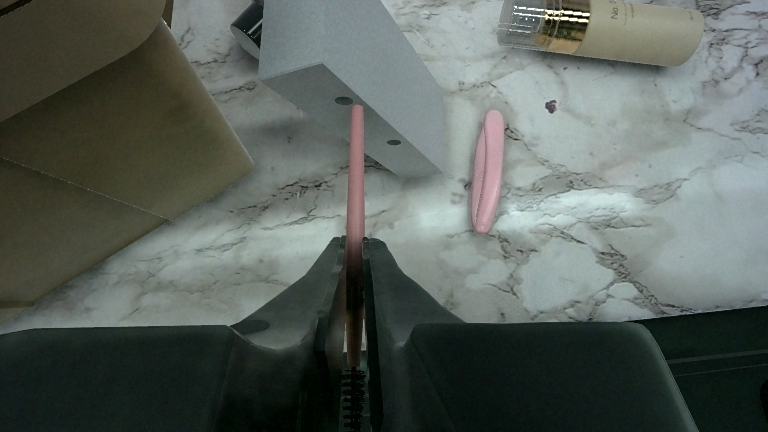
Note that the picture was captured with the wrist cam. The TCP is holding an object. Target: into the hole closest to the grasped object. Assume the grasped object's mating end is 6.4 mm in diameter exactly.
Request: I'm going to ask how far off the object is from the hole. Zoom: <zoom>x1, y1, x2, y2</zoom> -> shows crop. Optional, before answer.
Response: <zoom>290, 50, 420, 180</zoom>
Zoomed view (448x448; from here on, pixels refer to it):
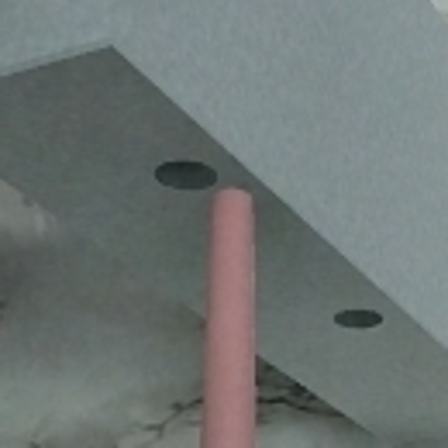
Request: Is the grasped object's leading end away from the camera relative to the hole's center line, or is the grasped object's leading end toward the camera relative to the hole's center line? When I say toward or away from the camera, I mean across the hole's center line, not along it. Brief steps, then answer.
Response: Leading end at (231, 194), hole at (186, 175)
Gap along the axis ≈ 3.0 mm
Pushed straight in, it lands at (232, 169)
Its miss has a component of 8.6 px toward the camera
Scale that way ≈ 4.2 px/mm
Offset = 8.6 / 4.2 = 2.0 mm
Answer: Toward
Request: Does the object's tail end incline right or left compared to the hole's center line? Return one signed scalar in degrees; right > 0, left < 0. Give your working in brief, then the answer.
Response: Leading end at (231, 194)
20 mm back along its center line: (229, 362)
If it were straight, that would be at (226, 363)
The difference has a component of 2.5 px right
At about 9.17 px/mm, that's 2.5 / 9.17 = 0.3 mm
Its tail end leans asin(0.3 / 20) = 1° that way, so its leading end points left
Answer: 1
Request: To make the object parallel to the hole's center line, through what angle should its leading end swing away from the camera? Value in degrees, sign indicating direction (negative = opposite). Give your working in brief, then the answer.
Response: Leading end at (231, 194)
20 mm back along its center line: (229, 362)
If it were straight, that would be at (226, 363)
The difference has a component of 0.9 px toward the camera
At about 3.2 px/mm, that's 0.9 / 3.2 = 0.3 mm
Its tail end leans asin(0.3 / 20) = 1° that way, so its leading end points away from the camera
Answer: -1
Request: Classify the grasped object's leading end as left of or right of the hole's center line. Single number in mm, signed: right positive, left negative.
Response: 5.2
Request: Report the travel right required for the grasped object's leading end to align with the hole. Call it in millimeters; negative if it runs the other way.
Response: -5.2
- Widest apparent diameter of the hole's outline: 64 px
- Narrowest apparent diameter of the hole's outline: 30 px
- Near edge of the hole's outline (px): (186, 160)
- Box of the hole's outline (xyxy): [154, 160, 217, 190]
